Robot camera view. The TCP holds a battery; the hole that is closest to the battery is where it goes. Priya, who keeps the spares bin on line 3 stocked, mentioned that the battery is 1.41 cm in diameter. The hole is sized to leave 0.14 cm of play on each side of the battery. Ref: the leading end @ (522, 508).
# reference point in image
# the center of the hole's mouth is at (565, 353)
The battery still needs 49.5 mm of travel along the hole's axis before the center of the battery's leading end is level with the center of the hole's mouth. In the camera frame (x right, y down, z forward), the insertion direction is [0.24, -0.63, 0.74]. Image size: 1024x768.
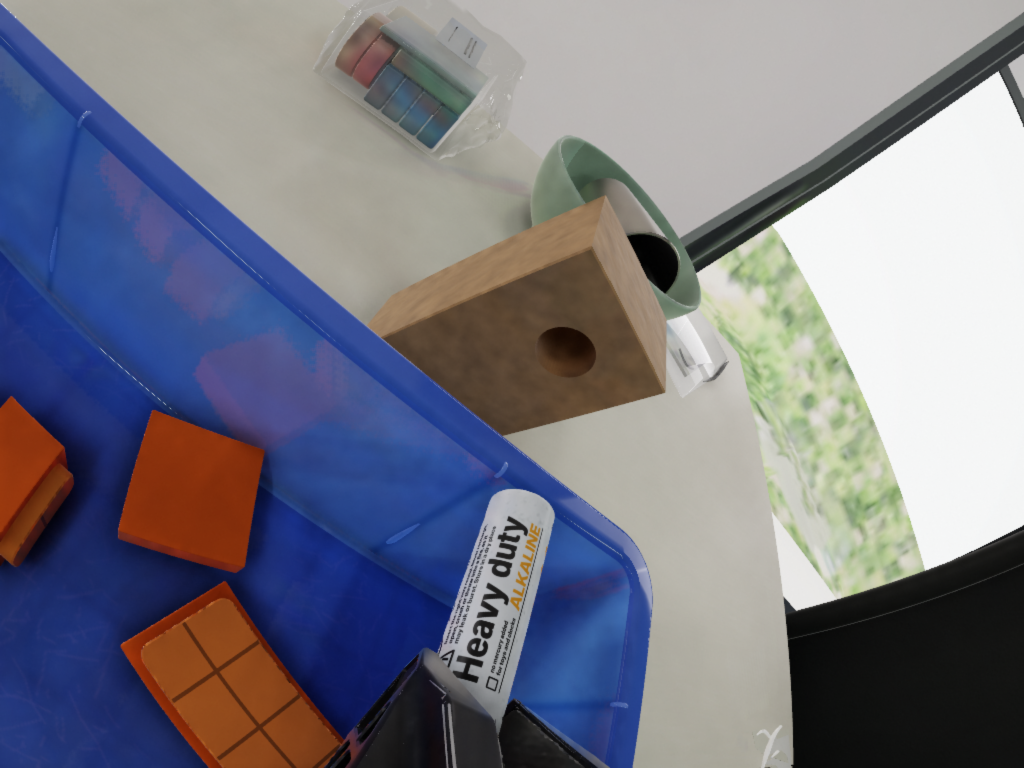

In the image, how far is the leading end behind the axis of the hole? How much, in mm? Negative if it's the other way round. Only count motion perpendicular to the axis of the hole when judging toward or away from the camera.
4.7

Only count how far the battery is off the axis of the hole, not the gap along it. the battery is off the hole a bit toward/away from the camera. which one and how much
away, 4.7 mm

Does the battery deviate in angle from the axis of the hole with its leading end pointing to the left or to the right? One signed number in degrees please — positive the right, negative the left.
0

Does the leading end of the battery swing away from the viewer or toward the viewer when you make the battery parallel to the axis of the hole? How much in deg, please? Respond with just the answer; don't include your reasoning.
0 degrees
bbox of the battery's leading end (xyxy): [490, 486, 555, 527]
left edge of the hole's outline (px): (535, 344)
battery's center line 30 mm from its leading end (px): (484, 636)
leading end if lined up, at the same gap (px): (524, 494)
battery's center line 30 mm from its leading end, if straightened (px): (484, 635)
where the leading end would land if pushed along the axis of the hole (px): (563, 366)
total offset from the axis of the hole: 4.7 mm
